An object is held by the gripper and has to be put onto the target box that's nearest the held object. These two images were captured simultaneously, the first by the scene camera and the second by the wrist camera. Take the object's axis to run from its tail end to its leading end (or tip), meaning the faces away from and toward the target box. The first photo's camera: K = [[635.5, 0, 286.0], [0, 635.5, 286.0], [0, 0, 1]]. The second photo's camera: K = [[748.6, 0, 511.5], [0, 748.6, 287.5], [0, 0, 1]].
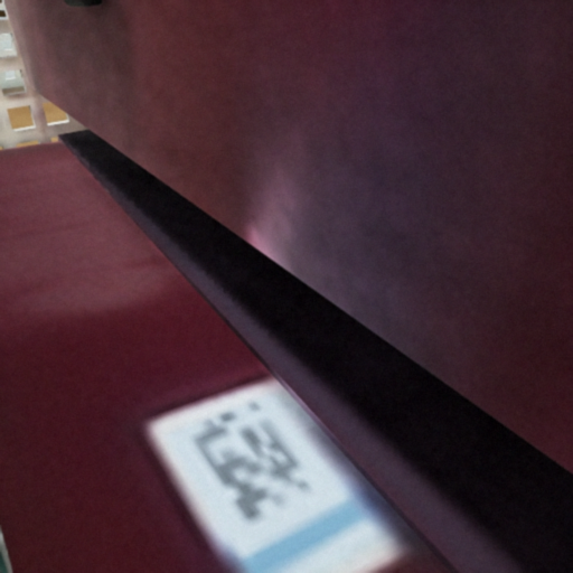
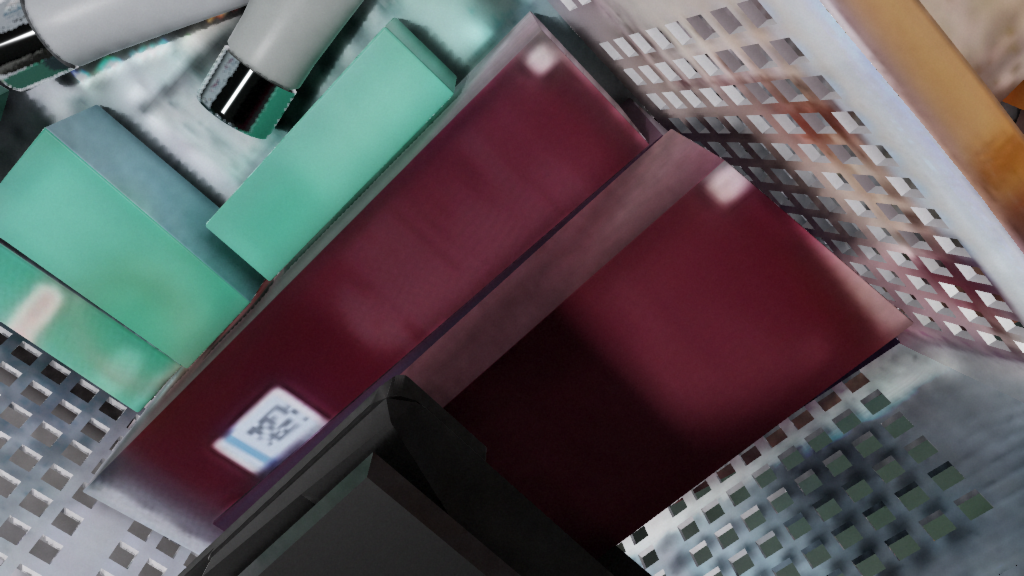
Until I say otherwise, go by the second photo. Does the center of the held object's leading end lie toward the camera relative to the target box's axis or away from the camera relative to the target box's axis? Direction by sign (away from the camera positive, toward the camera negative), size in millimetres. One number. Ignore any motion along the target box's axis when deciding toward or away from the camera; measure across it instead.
-5.4

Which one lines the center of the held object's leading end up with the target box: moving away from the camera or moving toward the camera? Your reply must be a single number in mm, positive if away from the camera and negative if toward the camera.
+5.4

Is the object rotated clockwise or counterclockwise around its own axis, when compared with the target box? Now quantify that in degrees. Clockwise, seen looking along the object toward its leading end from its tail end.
counterclockwise, 1°

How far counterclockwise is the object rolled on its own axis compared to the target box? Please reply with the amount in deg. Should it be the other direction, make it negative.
+1

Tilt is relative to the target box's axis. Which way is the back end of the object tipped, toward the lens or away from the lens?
Toward the lens

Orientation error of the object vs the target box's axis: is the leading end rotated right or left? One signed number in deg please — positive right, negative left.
+2

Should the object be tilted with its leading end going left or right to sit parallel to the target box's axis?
left
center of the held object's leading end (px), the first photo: (259, 128)
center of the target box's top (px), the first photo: (284, 230)
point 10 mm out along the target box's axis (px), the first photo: (284, 189)
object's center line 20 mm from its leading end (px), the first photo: (245, 29)
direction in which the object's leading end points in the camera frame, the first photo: [0.12, 0.85, 0.51]
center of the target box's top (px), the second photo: (477, 396)
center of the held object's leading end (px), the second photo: (475, 424)
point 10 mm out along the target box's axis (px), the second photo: (477, 413)
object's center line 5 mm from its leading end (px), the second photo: (475, 432)
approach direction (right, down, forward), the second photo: [-0.03, -0.43, 0.90]
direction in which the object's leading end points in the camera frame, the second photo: [0.00, -0.32, 0.95]
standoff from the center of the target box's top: 23.5 mm
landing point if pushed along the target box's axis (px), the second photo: (476, 382)
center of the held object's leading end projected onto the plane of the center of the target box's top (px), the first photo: (261, 228)

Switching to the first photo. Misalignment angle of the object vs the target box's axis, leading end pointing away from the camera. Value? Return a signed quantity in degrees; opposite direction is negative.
0

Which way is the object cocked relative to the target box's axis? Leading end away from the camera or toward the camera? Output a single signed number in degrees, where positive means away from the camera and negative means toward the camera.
0

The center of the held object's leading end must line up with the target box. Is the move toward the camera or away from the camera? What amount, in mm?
toward, 1.0 mm
